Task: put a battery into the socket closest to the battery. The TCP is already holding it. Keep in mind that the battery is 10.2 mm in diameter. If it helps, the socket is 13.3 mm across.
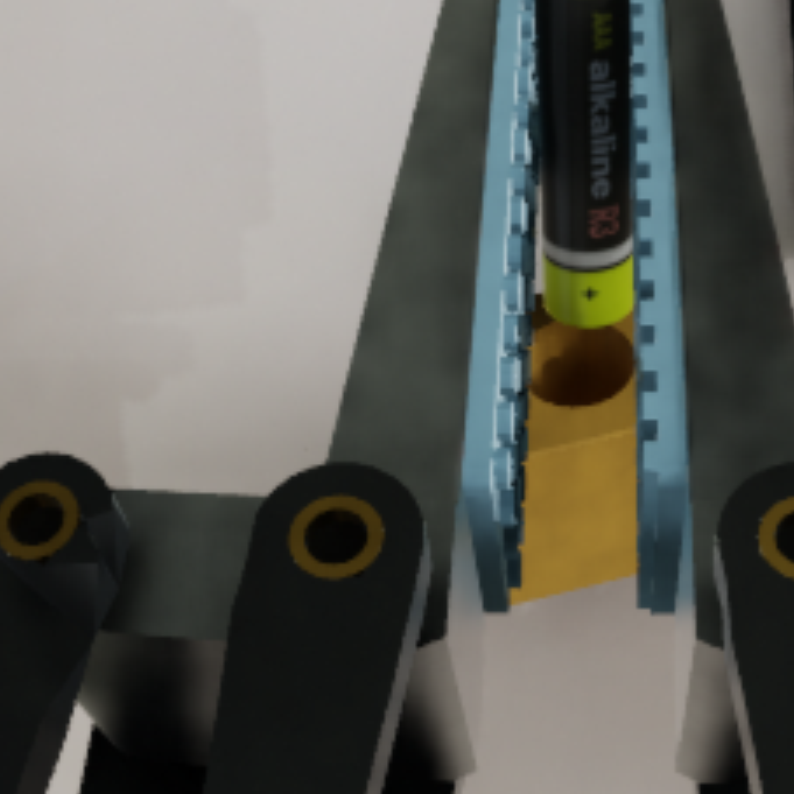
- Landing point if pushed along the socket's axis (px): (589, 318)
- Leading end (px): (589, 312)
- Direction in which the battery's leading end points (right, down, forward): [0.04, 0.87, 0.49]
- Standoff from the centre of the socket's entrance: 1.0 mm
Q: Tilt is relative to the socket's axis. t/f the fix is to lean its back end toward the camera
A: true
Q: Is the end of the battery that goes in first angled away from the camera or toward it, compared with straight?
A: toward
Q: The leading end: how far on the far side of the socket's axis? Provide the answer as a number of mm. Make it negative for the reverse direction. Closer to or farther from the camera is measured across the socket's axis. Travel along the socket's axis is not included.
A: +6.5
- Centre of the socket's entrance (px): (576, 361)
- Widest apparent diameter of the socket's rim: 119 px
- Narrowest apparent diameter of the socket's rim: 88 px
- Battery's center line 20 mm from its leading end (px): (586, 160)
